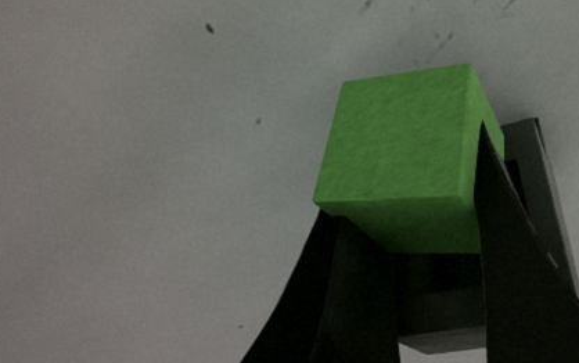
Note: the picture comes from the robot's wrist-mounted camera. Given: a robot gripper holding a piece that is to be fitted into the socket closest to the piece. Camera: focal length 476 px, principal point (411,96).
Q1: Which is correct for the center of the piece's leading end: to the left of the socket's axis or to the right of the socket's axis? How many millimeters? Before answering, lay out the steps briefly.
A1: Leading end at (442,193), socket at (466,224)
Gap along the axis ≈ 11.1 mm
Pushed straight in, it lands at (454,208)
Its miss has a component of 10.9 px to the left
Scale that way ≈ 3.38 px/mm
Offset = 10.9 / 3.38 = 3.2 mm
=> Left, 3.2 mm
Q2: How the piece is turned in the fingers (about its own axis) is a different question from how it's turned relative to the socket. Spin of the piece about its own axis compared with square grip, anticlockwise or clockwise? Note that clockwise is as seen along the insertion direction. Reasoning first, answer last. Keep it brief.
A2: Across its leading end, its midline runs from (386,196) to (504,190)
Square in the fingers, that would run from (385,205) to (503,180)
So it's rolled about 10° clockwise
=> Clockwise
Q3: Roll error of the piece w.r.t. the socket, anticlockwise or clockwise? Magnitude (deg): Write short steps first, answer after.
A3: Across its leading end, its midline runs from (386,196) to (504,190)
Matched to the socket, that would run from (385,205) to (503,180)
So it's rolled about 10° clockwise
=> Clockwise, 10°
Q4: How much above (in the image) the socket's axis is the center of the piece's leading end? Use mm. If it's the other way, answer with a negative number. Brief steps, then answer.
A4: Leading end at (442,193), socket at (466,224)
Gap along the axis ≈ 11.1 mm
Pushed straight in, it lands at (454,208)
Its miss has a component of 17.0 px toward the top of the picture
Scale that way ≈ 3.33 px/mm
Offset = 17.0 / 3.33 = 5.1 mm
=> 5.1
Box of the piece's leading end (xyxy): [377, 136, 505, 254]
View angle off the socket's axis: 26°
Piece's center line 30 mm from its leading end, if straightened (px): (400,140)
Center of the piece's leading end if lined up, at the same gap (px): (454,209)
